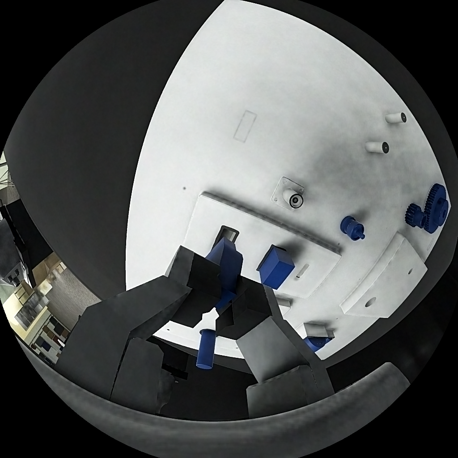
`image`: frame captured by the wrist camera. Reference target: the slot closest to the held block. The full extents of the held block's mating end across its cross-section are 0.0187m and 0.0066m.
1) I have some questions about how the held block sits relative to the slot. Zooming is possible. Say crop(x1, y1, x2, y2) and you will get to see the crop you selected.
crop(170, 170, 300, 300)
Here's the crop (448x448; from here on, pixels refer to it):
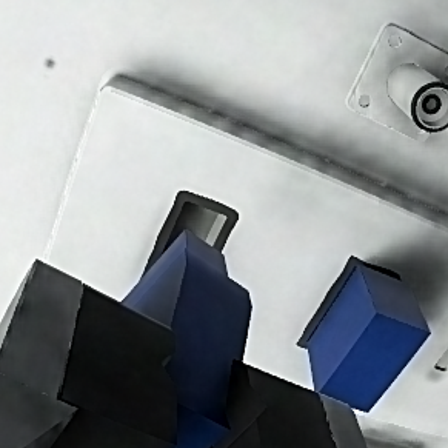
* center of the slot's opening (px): [186, 252]
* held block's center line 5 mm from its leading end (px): [161, 311]
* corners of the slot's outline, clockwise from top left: [185, 199], [228, 216], [187, 300], [146, 286]
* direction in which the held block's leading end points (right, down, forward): [-0.06, -0.41, 0.91]
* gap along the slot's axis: 28.9 mm
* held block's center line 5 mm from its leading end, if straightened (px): [157, 311]
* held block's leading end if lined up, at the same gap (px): [172, 351]
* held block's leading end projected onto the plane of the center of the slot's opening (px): [179, 200]

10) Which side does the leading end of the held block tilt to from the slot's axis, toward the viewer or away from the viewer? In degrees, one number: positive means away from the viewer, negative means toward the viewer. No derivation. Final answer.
2

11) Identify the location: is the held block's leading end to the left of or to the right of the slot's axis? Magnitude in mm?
left, 2.8 mm

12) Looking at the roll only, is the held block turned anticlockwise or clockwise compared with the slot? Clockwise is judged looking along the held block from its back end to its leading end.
clockwise

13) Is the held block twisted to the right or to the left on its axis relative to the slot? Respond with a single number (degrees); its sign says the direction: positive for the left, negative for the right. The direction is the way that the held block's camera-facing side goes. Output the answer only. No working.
-17

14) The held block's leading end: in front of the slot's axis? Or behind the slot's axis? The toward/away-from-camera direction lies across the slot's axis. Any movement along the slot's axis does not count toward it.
in front

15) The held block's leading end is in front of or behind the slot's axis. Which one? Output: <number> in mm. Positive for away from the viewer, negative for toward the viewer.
-10.5

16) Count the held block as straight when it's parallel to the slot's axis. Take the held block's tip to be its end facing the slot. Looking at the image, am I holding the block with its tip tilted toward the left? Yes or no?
Yes

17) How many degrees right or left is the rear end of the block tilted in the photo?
6° right.

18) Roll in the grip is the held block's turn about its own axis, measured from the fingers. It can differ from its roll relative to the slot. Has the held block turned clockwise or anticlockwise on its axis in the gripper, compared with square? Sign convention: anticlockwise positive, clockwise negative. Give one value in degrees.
-7
